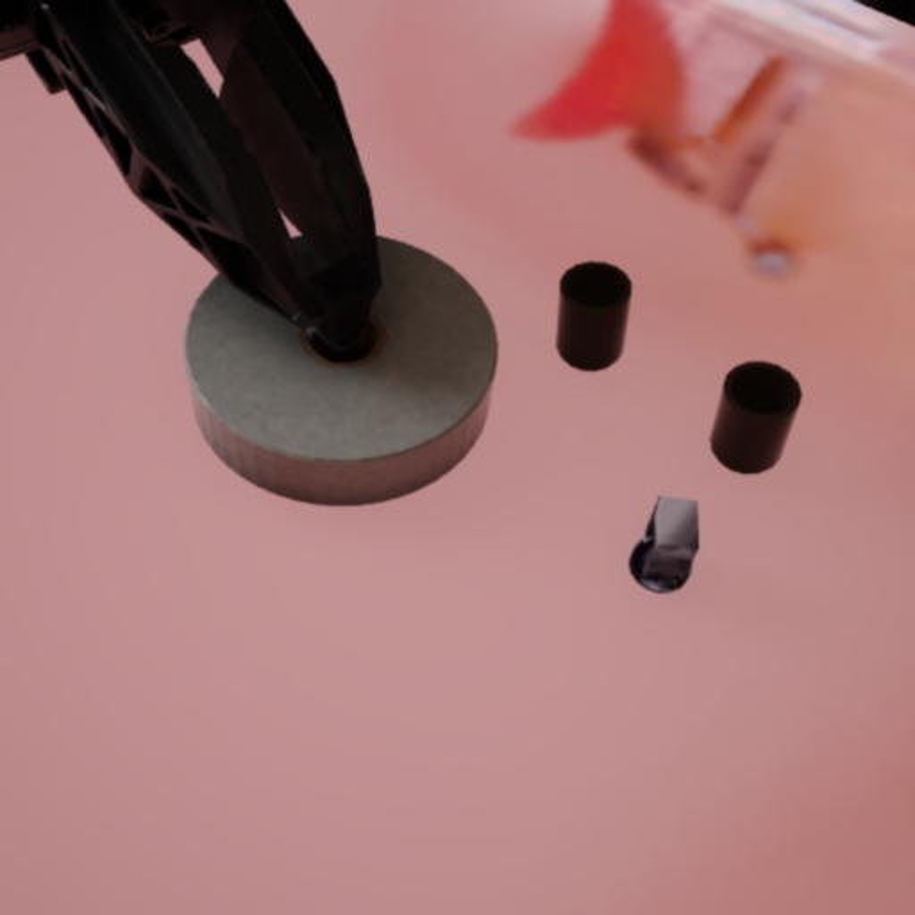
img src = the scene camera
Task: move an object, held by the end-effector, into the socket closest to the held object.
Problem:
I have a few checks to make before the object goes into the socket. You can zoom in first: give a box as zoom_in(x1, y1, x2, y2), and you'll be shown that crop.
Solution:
zoom_in(230, 200, 410, 380)
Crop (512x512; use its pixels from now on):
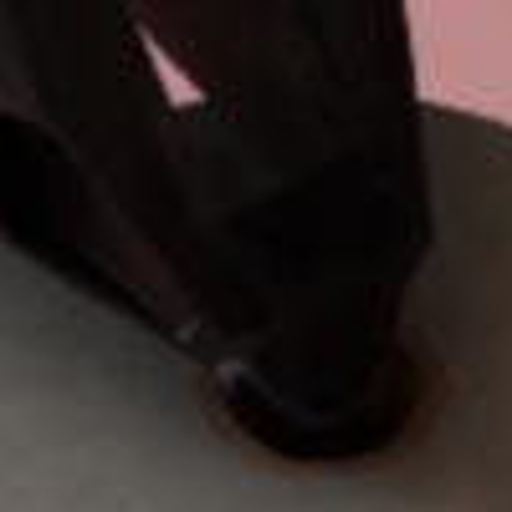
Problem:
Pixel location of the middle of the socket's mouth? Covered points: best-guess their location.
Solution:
(322, 386)
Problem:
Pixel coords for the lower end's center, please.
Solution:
(299, 361)
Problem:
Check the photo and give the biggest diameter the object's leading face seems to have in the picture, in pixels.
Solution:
169 px
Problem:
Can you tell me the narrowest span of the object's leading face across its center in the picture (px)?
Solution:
137 px
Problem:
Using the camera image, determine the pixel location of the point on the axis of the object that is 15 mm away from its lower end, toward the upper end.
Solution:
(321, 230)
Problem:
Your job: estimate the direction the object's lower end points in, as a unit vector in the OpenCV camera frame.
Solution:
[-0.19, 0.46, 0.87]
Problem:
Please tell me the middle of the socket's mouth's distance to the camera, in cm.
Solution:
22.1 cm
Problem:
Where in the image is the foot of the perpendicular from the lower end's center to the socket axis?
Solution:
(322, 353)
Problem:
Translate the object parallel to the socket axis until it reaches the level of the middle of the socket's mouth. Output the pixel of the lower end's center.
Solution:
(299, 394)
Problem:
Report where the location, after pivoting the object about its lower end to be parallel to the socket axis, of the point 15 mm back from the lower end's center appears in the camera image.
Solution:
(298, 201)
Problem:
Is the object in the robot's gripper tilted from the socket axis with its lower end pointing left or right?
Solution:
left
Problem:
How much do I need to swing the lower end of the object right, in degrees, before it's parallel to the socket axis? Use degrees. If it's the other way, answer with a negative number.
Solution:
5.6
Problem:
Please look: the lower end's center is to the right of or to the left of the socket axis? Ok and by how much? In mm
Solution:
left, 2 mm
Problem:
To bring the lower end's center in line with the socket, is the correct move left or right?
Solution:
right
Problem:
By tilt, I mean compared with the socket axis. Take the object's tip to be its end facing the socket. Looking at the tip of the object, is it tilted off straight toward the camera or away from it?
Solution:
Away
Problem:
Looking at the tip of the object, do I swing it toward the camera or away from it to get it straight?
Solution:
Toward
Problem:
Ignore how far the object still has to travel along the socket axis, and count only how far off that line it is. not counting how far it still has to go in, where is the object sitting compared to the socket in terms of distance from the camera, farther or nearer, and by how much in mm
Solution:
nearer, 1 mm
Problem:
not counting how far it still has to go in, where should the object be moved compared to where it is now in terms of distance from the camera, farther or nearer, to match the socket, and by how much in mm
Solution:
farther, 1 mm
